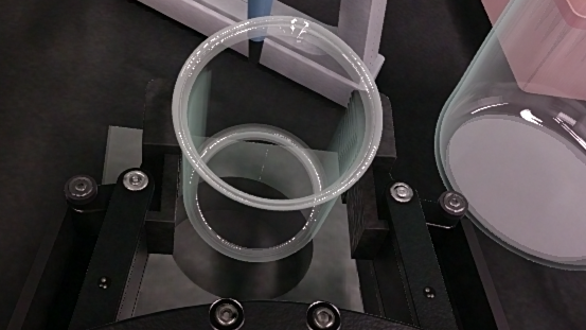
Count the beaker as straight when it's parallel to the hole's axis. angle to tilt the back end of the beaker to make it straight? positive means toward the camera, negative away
-20°

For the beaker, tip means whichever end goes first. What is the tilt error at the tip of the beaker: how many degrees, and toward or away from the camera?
20° away from the camera

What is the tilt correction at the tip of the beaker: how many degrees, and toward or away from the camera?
20° toward the camera

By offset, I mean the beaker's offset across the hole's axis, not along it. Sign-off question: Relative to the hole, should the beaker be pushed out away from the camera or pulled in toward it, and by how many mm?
In toward the camera, 8 mm

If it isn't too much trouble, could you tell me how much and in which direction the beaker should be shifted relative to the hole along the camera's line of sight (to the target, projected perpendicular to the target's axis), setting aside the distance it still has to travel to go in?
8 mm toward the camera

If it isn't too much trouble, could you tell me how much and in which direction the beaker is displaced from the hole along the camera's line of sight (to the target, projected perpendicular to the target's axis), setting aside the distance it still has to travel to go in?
8 mm away from the camera
